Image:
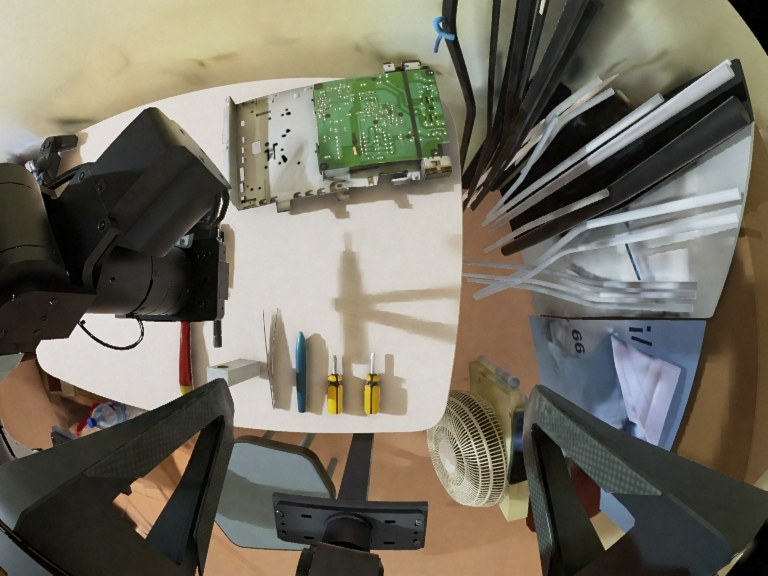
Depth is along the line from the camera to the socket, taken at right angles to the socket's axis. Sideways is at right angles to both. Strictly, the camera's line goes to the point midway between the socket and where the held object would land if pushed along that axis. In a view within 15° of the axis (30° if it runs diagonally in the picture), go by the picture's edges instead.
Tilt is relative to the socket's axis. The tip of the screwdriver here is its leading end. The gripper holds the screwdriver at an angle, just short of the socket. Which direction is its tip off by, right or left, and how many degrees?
Right, 2 degrees
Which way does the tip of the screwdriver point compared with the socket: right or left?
Right
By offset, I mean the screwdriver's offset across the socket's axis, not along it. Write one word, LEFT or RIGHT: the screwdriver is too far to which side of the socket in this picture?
LEFT
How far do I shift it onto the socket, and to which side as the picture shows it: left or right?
5.8 mm to the right
